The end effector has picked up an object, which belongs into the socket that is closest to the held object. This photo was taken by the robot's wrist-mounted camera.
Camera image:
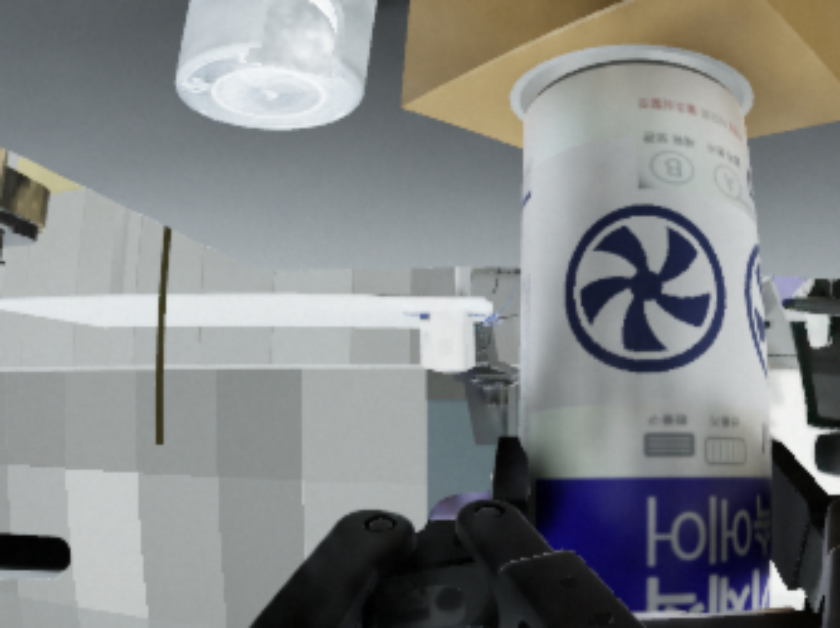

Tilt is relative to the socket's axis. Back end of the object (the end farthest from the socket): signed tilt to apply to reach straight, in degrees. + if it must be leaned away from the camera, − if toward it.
8.6°
